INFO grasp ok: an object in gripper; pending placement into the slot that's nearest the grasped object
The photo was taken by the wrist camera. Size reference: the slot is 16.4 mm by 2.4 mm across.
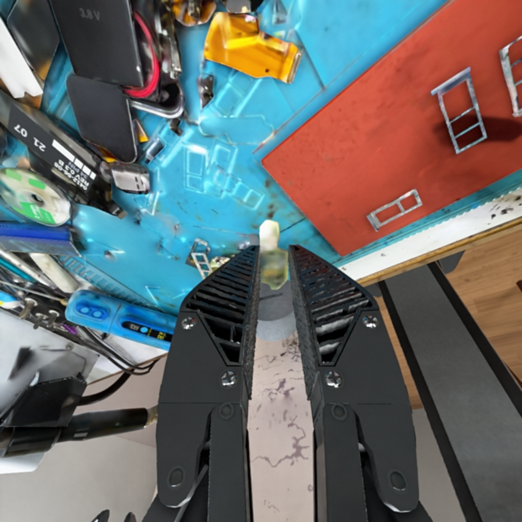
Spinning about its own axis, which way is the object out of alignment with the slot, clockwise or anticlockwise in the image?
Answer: It's out clockwise.
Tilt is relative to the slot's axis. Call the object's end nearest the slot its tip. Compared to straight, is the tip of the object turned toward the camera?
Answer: Yes
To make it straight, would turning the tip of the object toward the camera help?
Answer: No
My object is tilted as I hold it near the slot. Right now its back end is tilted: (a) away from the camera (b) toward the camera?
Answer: a
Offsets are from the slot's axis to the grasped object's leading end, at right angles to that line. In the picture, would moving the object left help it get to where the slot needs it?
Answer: Yes
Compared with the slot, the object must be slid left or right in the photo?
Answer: Left
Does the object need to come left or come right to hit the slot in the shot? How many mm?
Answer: Left, 4.4 mm
